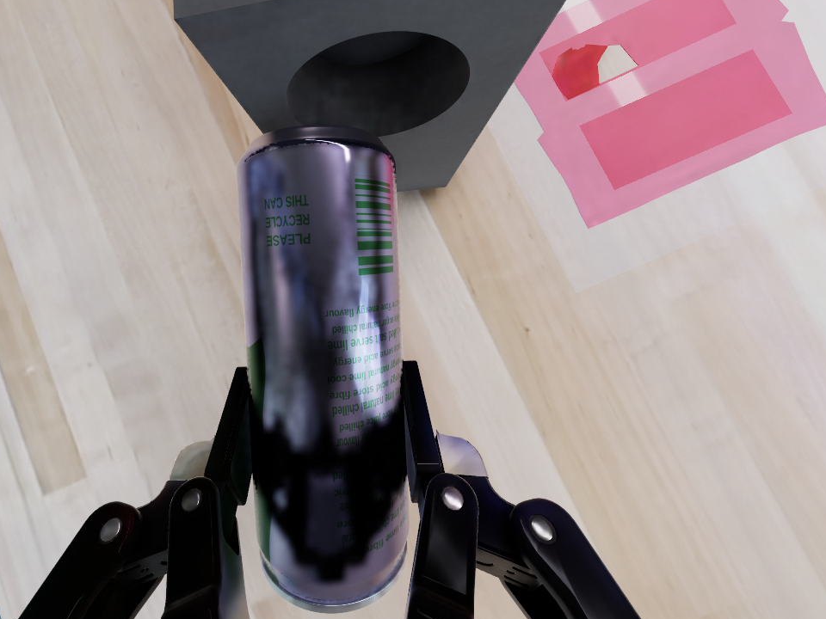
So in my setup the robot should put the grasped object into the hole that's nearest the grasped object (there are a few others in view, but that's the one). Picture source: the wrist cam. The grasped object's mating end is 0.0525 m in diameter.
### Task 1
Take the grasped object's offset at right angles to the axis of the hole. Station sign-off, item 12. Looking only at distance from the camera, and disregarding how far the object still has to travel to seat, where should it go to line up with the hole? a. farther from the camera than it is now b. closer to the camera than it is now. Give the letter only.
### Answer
b

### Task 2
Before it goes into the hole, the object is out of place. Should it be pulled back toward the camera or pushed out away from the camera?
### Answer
Pulled back

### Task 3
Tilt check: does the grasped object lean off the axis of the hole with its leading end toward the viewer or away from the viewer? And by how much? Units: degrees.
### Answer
5.5° toward

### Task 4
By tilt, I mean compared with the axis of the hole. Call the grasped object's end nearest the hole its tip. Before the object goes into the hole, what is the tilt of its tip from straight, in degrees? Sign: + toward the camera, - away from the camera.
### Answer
+5.5°

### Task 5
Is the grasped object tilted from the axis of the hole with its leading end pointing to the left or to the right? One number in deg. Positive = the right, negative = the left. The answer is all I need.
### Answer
1.2

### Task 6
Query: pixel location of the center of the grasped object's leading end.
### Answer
(315, 148)

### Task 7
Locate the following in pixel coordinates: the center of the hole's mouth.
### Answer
(374, 98)

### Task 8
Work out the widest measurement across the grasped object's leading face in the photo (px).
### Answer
137

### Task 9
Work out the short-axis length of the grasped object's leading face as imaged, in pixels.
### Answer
45

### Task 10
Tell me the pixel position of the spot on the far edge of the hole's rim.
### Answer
(370, 137)

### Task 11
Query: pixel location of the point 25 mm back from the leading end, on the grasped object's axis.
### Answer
(318, 223)

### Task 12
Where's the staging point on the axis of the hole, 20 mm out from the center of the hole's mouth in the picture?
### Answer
(379, 161)

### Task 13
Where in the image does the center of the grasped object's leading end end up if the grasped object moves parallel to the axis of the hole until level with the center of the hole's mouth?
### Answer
(313, 118)

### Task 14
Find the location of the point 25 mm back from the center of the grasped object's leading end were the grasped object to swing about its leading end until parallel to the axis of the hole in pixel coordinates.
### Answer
(319, 222)
